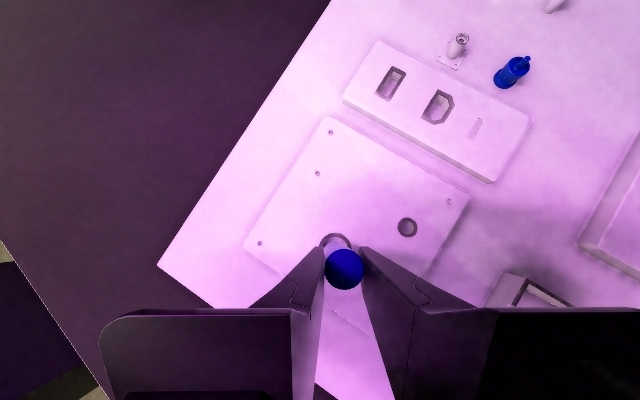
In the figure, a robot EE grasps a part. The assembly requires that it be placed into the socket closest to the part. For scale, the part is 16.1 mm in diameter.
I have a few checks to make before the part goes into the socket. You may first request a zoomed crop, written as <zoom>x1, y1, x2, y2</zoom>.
<zoom>290, 180, 390, 280</zoom>
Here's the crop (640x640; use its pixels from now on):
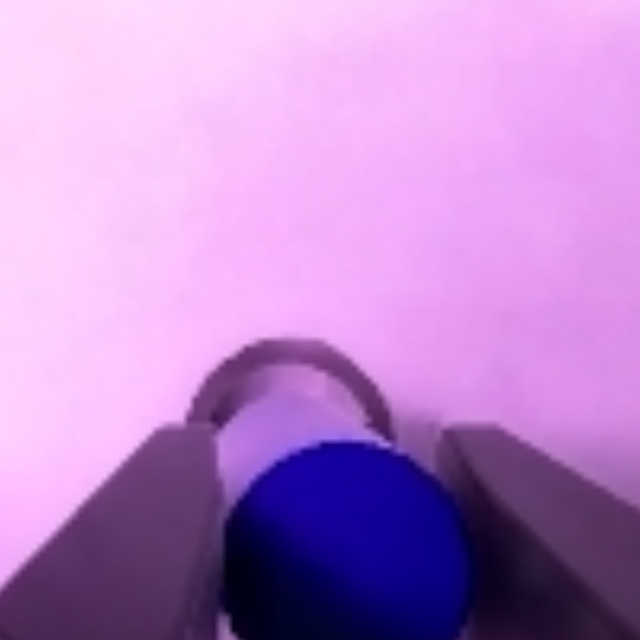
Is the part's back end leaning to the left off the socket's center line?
No
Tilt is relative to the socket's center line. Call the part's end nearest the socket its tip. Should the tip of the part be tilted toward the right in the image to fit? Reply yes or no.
yes
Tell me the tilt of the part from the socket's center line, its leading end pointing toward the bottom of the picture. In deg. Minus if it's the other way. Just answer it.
0
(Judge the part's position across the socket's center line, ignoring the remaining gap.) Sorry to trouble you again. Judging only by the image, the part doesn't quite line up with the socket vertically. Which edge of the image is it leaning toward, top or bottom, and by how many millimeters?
Bottom, 2 mm
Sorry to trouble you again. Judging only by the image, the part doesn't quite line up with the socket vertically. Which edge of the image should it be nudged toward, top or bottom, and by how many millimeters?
Top, 2 mm
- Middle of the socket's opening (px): [288, 447]
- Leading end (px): [292, 478]
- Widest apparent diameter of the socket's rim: 170 px
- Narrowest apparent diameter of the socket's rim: 163 px
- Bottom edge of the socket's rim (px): [288, 533]
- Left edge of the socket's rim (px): [204, 446]
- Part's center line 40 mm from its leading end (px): [333, 547]
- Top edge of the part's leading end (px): [291, 392]
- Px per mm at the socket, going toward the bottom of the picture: 9.9
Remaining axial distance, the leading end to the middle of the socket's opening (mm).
Hard to tell when looking along the axis: roughly 0 to 15 mm. A side view would settle it.
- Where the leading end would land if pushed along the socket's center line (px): [294, 463]
